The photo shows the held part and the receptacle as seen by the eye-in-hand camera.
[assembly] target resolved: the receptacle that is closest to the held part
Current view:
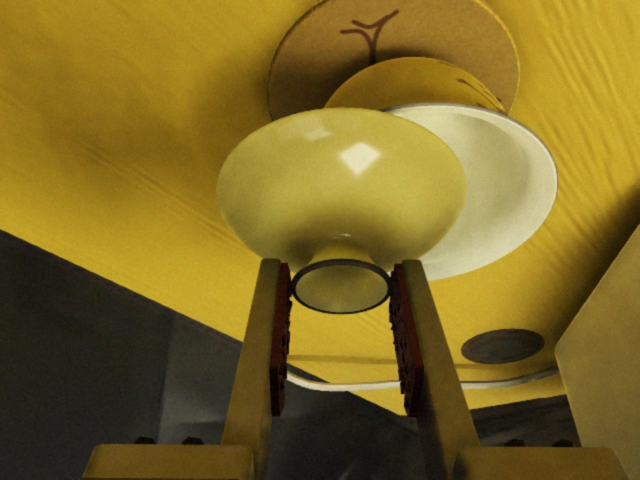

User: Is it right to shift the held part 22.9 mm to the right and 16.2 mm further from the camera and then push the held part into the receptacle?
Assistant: Yes. It's already straight, so go ahead.
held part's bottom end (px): [340, 202]
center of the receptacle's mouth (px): [413, 211]
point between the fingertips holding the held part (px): [340, 285]
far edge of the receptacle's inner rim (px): [413, 280]
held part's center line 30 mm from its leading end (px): [341, 287]
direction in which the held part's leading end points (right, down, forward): [0.01, -0.81, 0.59]
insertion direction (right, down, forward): [0.01, -0.81, 0.59]
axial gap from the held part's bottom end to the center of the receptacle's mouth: 7.3 mm
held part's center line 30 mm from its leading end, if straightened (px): [342, 286]
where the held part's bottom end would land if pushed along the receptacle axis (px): [340, 184]
